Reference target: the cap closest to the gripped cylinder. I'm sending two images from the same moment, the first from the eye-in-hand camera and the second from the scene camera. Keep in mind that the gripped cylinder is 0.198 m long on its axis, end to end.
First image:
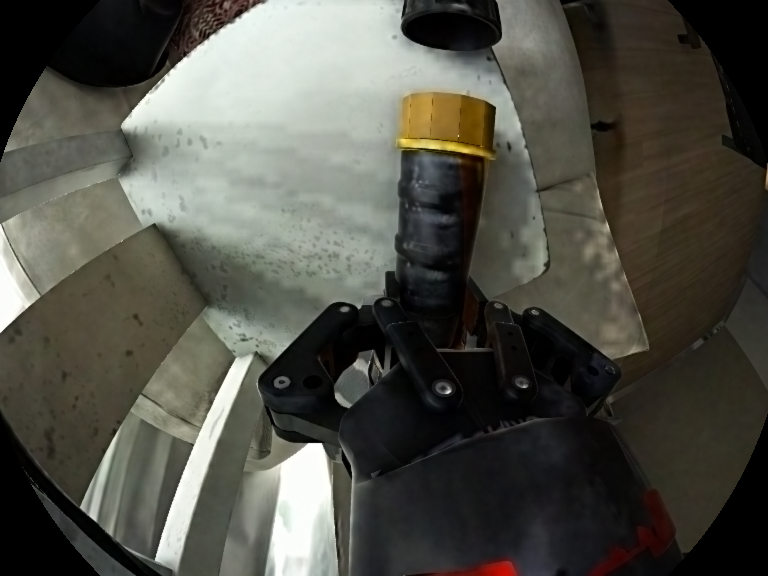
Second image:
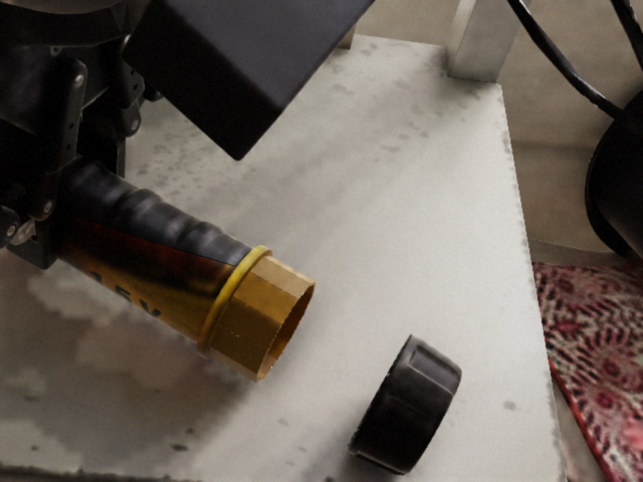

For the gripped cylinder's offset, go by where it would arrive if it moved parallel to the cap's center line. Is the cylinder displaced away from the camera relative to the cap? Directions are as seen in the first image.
No
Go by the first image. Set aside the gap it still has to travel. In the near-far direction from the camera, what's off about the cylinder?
It's too near the camera.
